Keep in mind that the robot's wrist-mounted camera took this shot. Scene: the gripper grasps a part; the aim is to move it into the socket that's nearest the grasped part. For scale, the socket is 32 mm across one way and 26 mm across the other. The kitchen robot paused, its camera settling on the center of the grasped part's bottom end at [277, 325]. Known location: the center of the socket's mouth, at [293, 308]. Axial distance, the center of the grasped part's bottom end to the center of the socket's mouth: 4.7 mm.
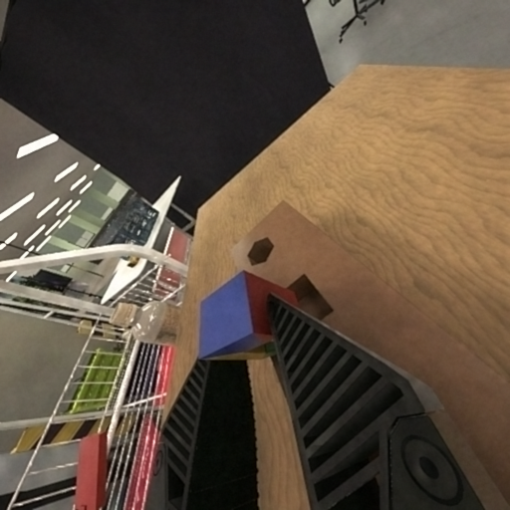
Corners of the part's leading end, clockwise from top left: [253, 314], [294, 291], [311, 341], [261, 359]
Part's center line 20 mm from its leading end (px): [250, 319]
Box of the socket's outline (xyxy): [263, 273, 334, 348]
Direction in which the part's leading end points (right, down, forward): [0.69, 0.38, 0.62]
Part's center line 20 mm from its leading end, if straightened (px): [253, 315]
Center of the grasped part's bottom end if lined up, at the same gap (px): [289, 305]
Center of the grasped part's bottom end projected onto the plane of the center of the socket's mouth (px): [282, 327]
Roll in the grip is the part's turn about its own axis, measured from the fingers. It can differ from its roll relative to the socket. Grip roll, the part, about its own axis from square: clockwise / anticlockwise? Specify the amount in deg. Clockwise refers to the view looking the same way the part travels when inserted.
1 degree clockwise
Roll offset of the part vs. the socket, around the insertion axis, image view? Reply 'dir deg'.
cw 14
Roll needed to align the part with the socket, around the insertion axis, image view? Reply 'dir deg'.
ccw 14
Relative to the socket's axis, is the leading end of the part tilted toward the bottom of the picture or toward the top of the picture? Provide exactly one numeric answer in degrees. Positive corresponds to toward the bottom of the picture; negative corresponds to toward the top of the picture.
-6
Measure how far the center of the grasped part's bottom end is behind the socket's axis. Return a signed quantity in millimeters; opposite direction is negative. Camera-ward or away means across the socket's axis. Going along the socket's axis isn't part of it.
2.0
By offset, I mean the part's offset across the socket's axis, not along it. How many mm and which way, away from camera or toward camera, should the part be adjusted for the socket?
2.0 mm toward the camera.
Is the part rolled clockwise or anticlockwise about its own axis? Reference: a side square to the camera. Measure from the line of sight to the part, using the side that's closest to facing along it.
Anticlockwise
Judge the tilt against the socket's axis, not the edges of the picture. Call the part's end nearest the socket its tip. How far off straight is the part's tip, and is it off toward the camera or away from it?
3°, toward the camera
